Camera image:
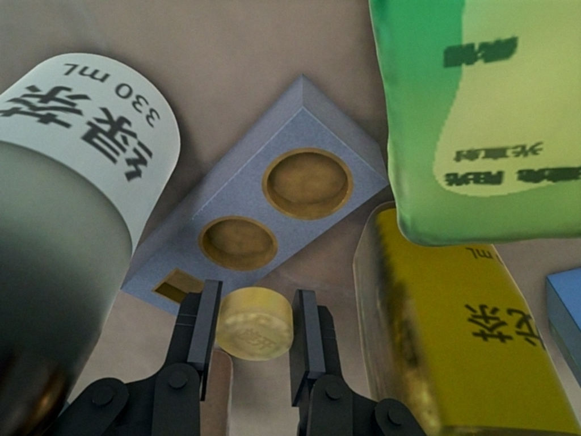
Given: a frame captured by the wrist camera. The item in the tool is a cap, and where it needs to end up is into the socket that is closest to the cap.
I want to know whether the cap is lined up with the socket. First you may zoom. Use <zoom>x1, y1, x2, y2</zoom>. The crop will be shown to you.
<zoom>200, 170, 400, 370</zoom>
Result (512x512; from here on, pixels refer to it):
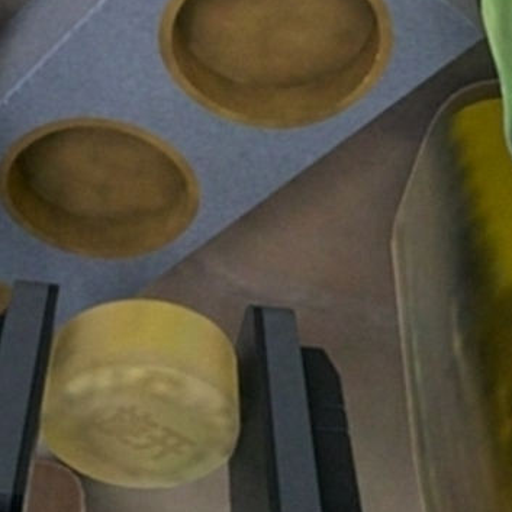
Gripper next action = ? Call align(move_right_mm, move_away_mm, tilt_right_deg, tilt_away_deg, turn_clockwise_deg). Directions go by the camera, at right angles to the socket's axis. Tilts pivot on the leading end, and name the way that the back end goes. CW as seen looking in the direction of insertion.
align(-11.3, 0.3, -1, 4, 0)
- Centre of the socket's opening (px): (98, 193)
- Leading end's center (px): (142, 359)
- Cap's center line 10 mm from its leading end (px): (137, 411)
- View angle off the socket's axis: 46 deg
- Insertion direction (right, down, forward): [0.02, -0.66, 0.75]
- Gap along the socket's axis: 35.4 mm
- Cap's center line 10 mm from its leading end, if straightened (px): (136, 414)
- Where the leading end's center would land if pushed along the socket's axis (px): (159, 199)
